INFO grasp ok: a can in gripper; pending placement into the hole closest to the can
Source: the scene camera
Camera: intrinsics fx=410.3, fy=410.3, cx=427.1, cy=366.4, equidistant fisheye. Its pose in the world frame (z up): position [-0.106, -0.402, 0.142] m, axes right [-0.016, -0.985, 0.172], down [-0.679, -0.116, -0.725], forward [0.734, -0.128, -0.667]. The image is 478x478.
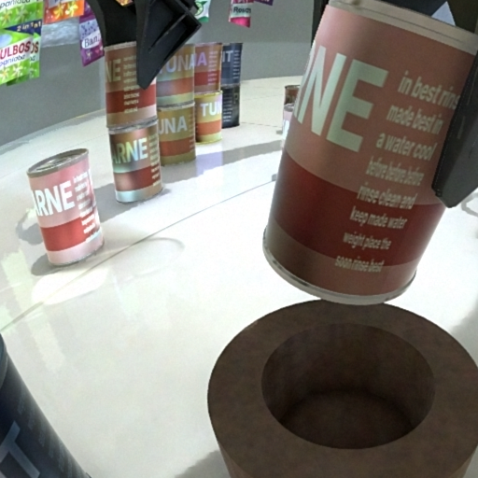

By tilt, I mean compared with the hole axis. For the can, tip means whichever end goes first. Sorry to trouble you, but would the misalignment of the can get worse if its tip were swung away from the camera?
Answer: Yes
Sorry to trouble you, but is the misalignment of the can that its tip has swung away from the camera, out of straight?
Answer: Yes
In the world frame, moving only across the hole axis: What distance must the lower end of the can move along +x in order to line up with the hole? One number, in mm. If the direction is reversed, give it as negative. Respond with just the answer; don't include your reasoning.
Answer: -30.1
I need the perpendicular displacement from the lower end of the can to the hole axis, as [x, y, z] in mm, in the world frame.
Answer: [-30.1, -8.6, 0.0]
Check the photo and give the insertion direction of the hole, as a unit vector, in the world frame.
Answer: [0.00, 0.00, -1.00]
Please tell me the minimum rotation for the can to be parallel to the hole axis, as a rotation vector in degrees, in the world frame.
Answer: [-12, 5, 0]
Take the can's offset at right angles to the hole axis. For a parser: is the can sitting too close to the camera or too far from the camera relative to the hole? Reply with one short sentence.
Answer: It is too far from the camera.
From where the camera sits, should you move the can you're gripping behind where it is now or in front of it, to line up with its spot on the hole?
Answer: In front
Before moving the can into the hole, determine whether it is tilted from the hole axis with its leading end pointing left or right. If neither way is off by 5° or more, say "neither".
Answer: Left
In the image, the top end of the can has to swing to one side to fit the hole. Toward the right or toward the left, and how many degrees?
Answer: Toward the left, 11°
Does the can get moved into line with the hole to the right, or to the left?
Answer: right
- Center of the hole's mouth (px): (348, 376)
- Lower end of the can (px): (340, 251)
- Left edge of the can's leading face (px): (263, 235)
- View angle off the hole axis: 45°
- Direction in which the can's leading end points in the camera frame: [-0.37, 0.62, 0.69]
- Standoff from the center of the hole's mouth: 28.8 mm
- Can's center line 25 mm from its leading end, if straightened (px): (345, 181)
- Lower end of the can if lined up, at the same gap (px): (353, 303)
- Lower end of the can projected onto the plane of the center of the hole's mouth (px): (336, 318)
